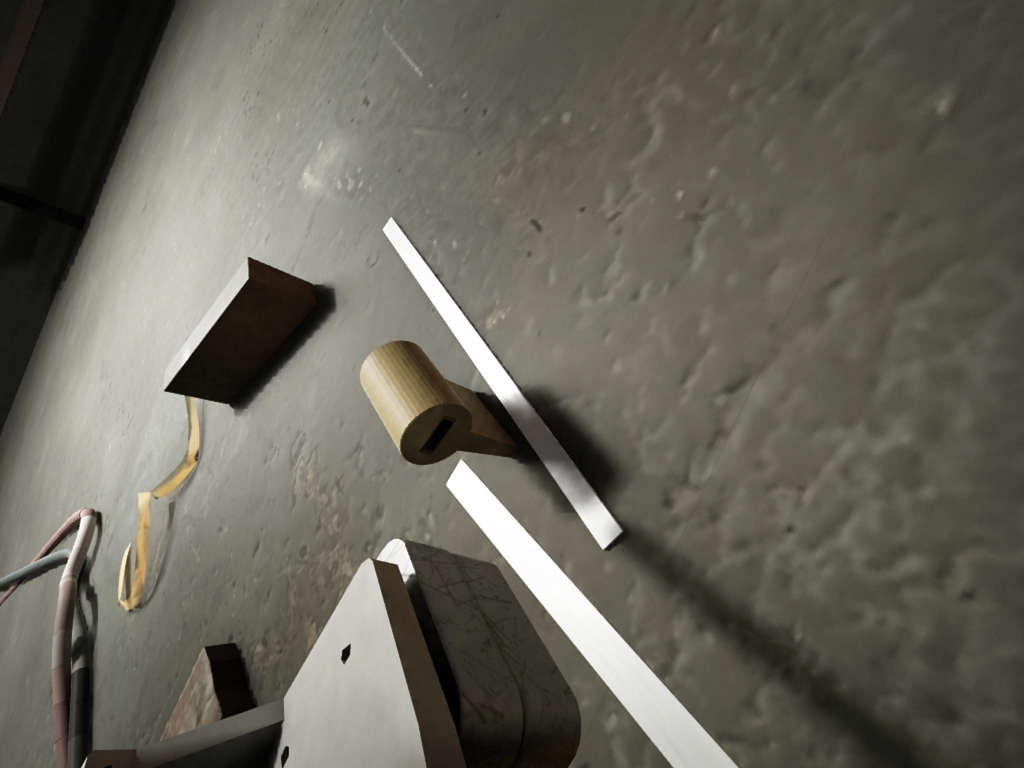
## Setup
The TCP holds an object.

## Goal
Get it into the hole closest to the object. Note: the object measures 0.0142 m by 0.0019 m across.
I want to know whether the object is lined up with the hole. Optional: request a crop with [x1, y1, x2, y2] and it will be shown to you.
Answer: [370, 400, 550, 580]
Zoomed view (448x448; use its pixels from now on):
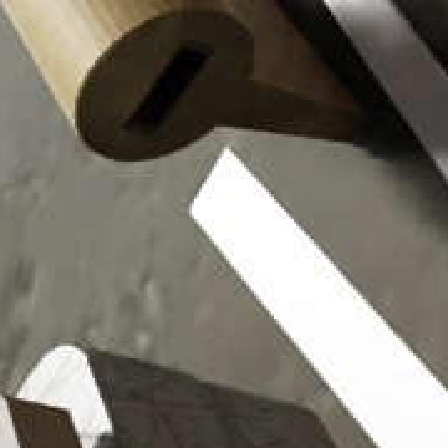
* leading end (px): (212, 181)
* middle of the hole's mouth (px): (168, 88)
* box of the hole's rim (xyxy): [128, 47, 209, 128]
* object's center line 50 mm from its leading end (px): (360, 354)
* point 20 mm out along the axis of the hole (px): (213, 155)
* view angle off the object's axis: 45.7°
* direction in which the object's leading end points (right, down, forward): [-0.55, -0.42, 0.73]
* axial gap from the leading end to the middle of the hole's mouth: 25 mm
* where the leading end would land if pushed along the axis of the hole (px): (156, 96)
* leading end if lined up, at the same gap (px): (225, 172)
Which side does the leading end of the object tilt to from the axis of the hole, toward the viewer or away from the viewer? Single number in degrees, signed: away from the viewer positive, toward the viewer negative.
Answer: 8.8
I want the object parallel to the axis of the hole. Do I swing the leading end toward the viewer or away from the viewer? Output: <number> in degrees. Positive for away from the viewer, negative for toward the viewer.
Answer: -8.8
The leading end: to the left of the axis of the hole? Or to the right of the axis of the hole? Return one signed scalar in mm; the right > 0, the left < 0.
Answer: -3
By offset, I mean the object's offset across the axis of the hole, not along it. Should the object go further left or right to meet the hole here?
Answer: right
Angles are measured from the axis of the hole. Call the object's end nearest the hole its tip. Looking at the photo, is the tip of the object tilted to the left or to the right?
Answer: To the left.
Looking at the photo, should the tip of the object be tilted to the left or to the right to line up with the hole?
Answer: To the right.
